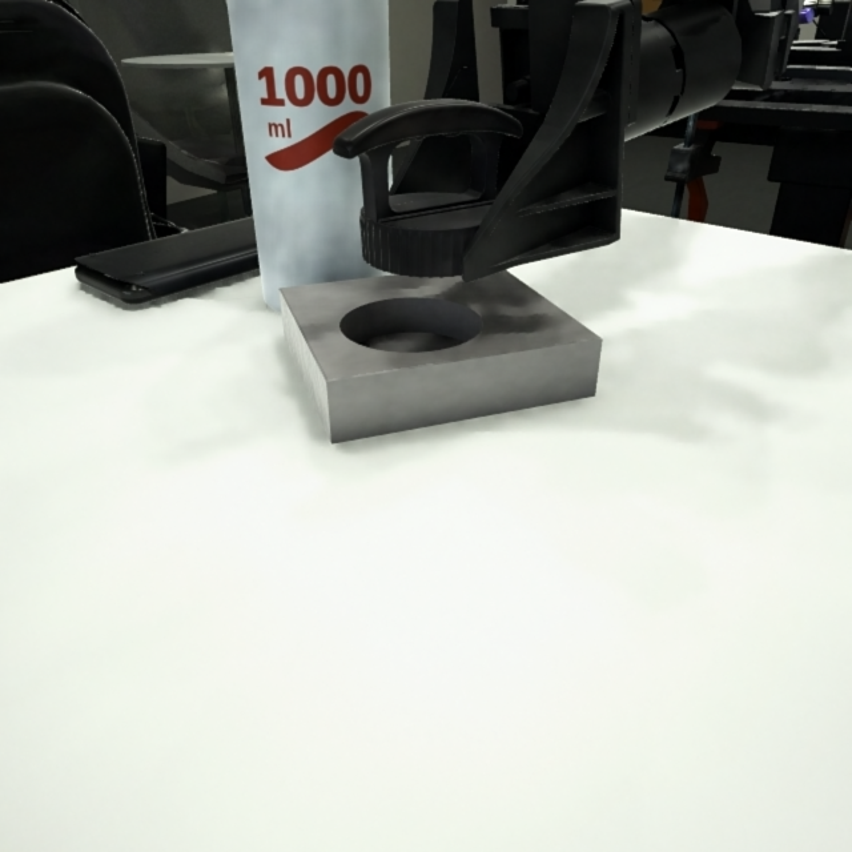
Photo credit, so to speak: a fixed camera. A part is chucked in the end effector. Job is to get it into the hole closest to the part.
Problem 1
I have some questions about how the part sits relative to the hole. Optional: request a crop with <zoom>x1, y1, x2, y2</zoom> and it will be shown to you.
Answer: <zoom>230, 30, 640, 440</zoom>
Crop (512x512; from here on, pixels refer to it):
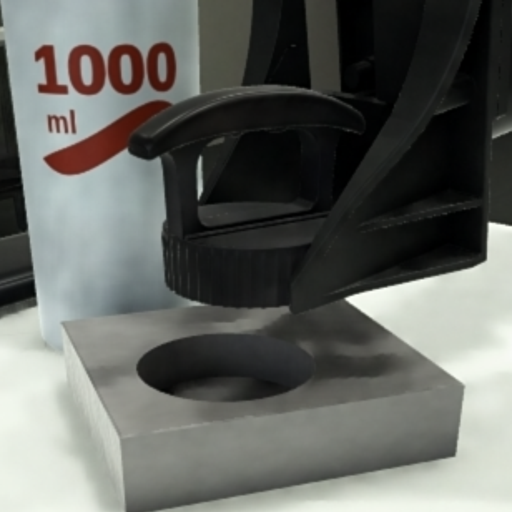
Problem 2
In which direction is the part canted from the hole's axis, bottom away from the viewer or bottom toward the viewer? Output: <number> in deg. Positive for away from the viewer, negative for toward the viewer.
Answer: 0.6
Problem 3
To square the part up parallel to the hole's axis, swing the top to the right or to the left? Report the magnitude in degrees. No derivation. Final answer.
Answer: 0.2 degrees left
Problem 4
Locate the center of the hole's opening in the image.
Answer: (226, 364)
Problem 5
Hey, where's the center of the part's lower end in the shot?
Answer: (251, 279)
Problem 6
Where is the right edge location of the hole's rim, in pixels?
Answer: (315, 363)
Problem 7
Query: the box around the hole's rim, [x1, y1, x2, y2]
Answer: [136, 333, 315, 401]
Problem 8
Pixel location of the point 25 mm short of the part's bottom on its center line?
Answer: (251, 215)
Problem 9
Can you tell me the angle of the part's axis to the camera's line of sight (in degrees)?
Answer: 72.4
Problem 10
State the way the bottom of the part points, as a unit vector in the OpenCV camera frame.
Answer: [0.00, 0.86, 0.52]
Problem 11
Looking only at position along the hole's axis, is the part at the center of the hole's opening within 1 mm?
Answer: No
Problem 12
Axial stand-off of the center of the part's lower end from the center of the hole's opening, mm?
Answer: 34.8 mm
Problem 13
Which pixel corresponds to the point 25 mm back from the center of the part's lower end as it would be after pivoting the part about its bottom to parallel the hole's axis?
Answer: (251, 215)
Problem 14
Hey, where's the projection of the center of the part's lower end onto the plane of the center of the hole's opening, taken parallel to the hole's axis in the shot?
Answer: (251, 362)
